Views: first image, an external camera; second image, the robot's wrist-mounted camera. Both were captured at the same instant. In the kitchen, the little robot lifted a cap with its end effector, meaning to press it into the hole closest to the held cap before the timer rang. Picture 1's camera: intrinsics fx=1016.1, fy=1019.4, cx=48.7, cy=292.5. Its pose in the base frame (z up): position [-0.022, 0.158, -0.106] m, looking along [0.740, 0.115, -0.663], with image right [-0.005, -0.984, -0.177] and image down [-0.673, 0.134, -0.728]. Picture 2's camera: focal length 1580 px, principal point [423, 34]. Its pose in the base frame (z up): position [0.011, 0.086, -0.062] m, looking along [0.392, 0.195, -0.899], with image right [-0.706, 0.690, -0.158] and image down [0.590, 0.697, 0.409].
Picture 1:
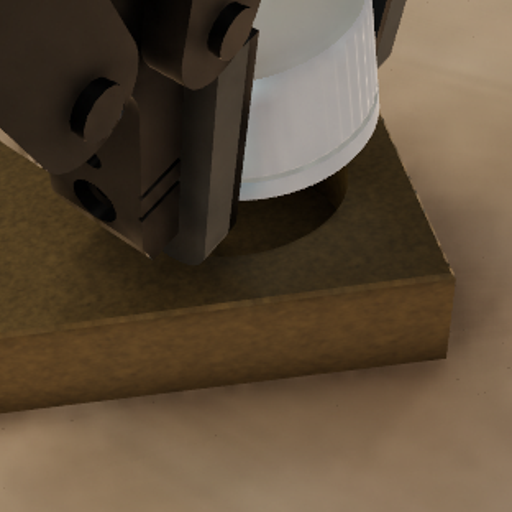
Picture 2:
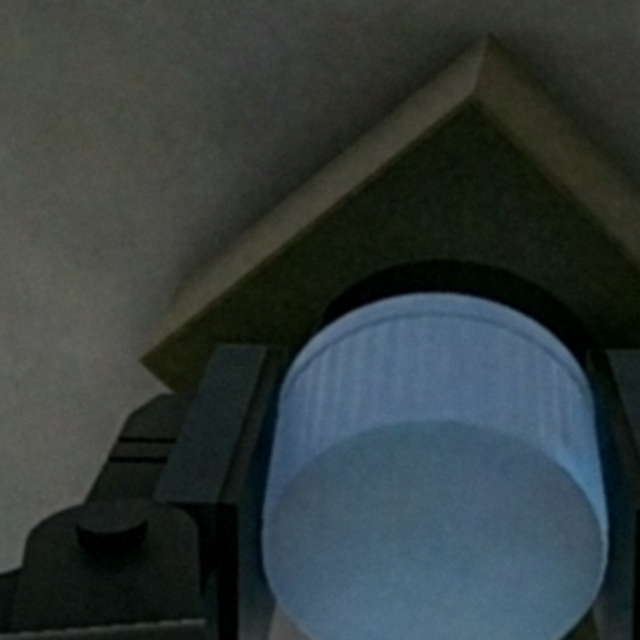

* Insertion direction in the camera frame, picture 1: [0.18, 0.73, 0.66]
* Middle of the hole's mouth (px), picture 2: [456, 393]
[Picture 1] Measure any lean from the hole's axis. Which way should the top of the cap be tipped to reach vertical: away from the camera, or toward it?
away
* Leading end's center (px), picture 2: [435, 425]
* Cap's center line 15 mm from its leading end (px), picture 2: [434, 535]
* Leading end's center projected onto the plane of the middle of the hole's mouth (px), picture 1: [261, 191]
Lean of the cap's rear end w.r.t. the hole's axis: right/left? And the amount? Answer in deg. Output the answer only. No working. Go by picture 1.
Left, 5°
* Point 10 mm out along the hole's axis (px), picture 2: [442, 455]
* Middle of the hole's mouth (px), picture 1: [229, 180]
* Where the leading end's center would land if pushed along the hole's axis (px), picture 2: [453, 351]
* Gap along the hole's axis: 12 mm
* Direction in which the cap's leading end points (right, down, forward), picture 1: [0.27, 0.64, 0.72]
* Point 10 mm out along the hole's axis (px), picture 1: [224, 121]
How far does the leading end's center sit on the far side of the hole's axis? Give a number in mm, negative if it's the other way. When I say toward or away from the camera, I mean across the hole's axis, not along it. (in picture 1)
-3
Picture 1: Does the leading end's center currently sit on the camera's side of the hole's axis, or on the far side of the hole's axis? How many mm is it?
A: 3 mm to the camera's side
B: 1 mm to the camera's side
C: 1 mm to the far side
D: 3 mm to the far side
A
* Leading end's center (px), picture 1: [257, 118]
